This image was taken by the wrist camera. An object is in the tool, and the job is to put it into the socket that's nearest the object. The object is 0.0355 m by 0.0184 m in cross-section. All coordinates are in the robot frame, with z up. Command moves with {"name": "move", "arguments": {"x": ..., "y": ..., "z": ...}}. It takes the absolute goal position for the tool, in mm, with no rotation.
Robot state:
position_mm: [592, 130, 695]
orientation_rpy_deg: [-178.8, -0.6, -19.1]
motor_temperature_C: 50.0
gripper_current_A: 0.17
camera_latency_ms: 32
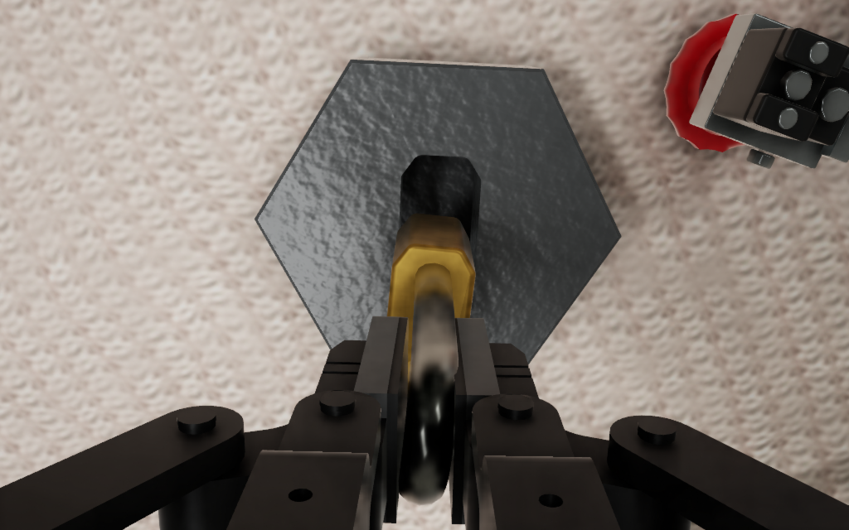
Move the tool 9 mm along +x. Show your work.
Now at [592, 130, 695]
Move by [9, 0, 0]
x: 592 + 9 = 601
y: 130 + 0 = 130
z: 695 + 0 = 695
Answer: {"name": "move", "arguments": {"x": 601, "y": 130, "z": 695}}
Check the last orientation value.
[-178.8, -0.6, -19.1]
